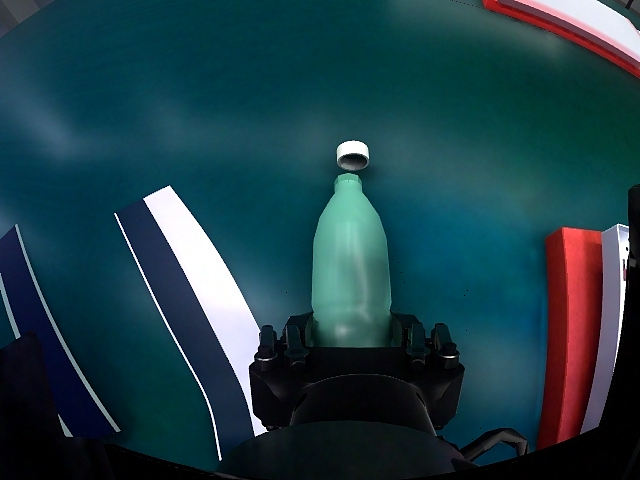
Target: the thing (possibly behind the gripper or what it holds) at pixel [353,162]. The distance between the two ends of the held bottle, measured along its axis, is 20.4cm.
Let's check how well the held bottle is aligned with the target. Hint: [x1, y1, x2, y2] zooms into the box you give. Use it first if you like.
[250, 130, 430, 310]
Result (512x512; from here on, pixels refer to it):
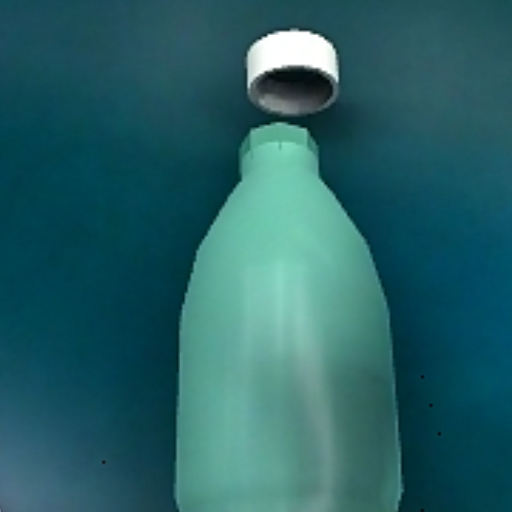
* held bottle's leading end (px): (278, 146)
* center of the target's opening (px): (293, 91)
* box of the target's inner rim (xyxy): [254, 69, 333, 112]
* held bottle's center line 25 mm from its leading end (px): (281, 209)
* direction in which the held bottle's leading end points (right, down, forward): [0.02, -0.88, 0.47]
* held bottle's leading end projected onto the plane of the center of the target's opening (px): (276, 100)
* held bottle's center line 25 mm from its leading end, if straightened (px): (281, 215)
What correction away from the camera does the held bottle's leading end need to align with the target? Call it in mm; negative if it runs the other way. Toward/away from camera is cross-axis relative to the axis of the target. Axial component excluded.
-4.7
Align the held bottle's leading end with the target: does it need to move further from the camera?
no
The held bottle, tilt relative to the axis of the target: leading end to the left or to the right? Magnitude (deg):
0 deg
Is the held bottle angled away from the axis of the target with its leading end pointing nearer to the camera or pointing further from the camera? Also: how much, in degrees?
9 deg further
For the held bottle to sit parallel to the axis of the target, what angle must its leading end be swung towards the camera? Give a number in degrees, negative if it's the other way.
9
